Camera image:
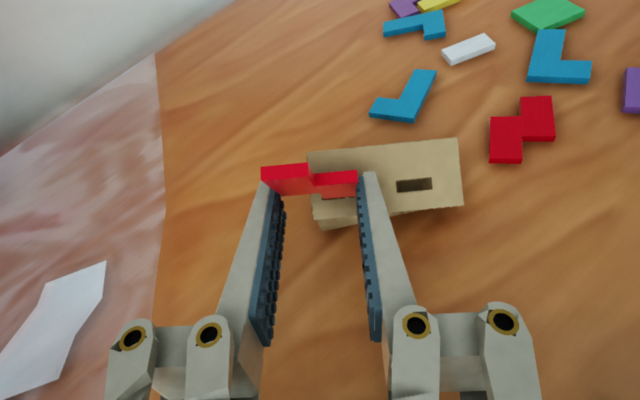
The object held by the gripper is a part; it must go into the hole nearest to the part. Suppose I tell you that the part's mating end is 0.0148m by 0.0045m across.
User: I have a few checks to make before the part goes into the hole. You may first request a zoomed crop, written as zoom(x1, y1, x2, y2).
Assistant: zoom(280, 140, 380, 240)
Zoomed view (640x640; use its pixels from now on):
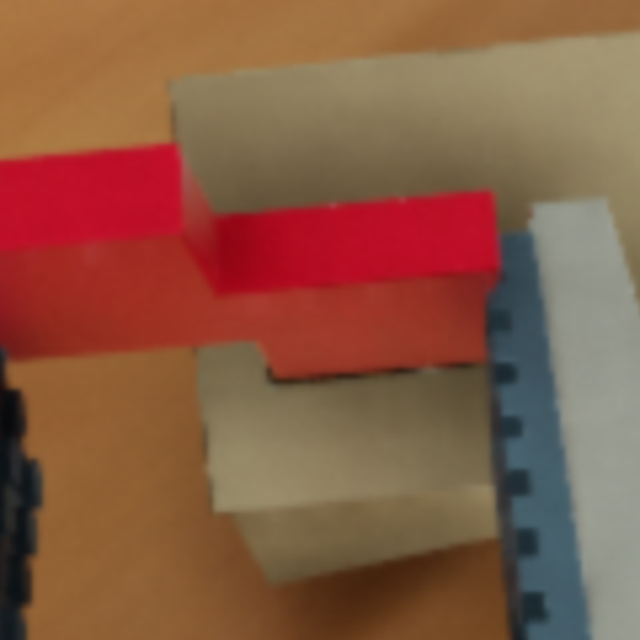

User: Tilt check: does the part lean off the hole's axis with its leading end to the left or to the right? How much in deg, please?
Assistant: 5° right

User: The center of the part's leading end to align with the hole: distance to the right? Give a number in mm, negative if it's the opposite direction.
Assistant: -0.1

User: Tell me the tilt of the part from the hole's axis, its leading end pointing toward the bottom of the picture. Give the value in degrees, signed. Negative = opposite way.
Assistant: 9

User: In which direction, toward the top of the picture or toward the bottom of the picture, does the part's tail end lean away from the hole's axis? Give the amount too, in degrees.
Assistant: 9° up

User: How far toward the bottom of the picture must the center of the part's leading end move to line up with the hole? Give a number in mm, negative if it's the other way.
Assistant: -0.1

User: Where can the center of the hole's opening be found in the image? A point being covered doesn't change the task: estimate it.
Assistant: (378, 336)

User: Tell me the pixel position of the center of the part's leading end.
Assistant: (381, 337)

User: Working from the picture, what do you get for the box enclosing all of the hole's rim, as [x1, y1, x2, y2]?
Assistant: [260, 285, 496, 387]

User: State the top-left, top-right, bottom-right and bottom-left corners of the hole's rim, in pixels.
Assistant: (260, 308), (488, 285), (496, 364), (268, 387)

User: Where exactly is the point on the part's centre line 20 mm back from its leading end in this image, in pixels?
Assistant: (367, 278)

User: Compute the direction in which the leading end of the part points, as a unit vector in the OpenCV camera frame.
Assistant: [0.10, 0.15, 0.98]

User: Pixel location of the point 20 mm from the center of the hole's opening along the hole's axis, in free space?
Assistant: (395, 331)

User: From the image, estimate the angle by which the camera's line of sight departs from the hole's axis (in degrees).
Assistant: 3

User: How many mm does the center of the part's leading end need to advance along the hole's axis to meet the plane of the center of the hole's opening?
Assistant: Can't tell exactly when looking along the axis: roughly 0 to 6 mm. A look from the side would help.

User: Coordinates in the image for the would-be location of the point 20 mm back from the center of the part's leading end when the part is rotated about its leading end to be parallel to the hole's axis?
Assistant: (399, 332)

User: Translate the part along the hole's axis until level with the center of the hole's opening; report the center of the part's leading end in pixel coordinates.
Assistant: (379, 338)

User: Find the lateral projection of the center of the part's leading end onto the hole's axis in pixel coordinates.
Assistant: (380, 336)
